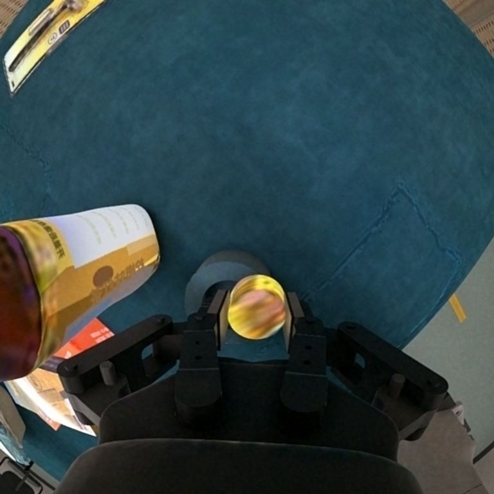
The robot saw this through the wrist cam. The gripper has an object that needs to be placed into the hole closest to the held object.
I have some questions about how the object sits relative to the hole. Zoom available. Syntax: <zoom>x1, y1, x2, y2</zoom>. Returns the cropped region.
<zoom>150, 170, 330, 350</zoom>
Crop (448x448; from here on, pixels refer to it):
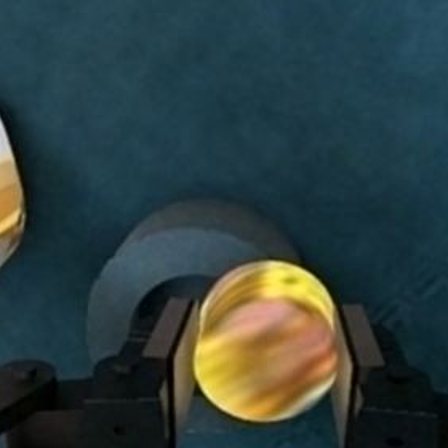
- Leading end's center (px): [266, 321]
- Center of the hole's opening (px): [195, 338]
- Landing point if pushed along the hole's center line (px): [267, 302]
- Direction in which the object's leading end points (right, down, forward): [0.07, -0.29, 0.96]
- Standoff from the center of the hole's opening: 0.0131 m
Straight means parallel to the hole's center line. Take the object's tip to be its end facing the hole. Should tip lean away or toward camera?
away
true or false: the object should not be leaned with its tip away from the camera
false
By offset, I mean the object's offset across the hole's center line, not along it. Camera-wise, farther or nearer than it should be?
Nearer
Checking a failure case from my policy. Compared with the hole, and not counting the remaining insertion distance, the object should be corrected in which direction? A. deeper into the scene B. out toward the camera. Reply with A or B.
A
